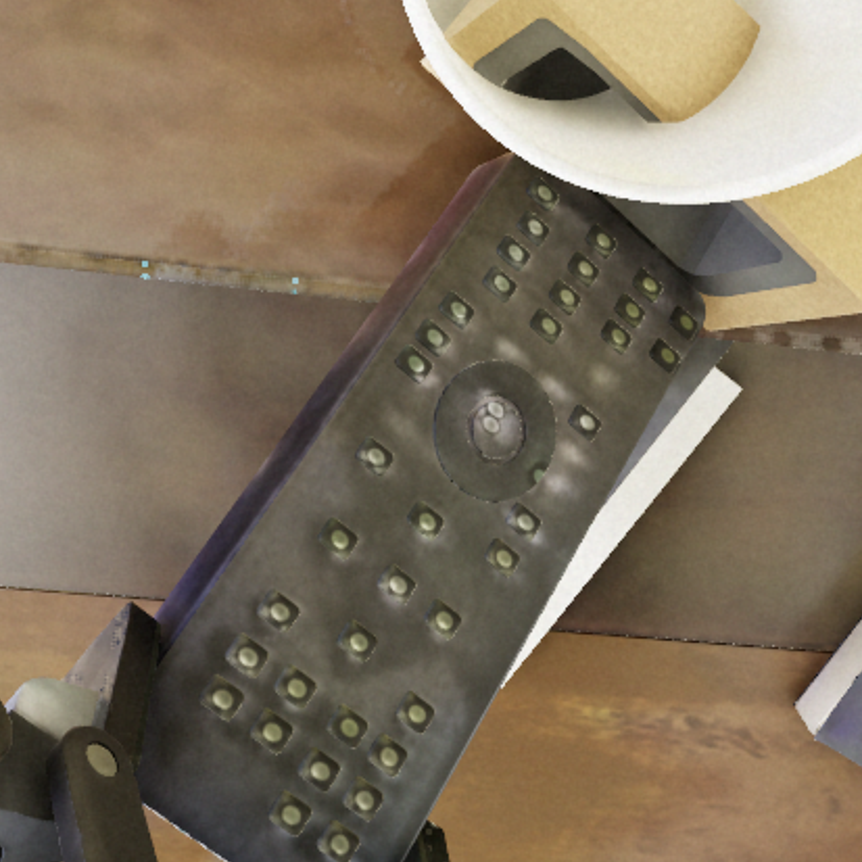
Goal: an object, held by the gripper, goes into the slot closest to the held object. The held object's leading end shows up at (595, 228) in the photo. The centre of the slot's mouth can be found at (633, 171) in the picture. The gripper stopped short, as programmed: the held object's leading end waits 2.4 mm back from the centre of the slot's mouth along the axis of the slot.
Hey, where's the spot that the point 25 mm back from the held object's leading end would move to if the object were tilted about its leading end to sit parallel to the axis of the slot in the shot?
(538, 314)

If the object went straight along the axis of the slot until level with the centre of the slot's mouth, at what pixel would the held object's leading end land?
(600, 220)

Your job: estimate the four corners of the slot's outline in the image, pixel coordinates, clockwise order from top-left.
(490, 89), (565, 42), (790, 260), (691, 279)

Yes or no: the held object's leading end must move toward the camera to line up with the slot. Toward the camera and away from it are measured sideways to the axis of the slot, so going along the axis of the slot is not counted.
yes

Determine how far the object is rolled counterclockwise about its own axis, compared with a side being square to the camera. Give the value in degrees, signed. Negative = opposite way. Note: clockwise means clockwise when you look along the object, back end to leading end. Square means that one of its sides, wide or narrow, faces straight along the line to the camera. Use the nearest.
-23

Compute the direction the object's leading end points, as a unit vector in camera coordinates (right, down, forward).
[0.56, -0.74, 0.38]

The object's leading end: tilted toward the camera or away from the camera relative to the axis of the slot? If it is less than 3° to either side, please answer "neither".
neither

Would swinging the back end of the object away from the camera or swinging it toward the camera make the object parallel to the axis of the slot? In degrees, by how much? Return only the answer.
toward, 1°

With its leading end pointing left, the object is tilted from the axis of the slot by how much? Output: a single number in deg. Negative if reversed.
1

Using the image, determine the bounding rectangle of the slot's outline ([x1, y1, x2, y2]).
[490, 42, 790, 279]

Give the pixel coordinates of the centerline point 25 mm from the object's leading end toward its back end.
(539, 315)

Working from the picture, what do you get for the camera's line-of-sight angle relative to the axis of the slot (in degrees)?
58°

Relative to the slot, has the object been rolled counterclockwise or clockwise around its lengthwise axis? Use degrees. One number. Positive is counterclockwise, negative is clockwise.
-1
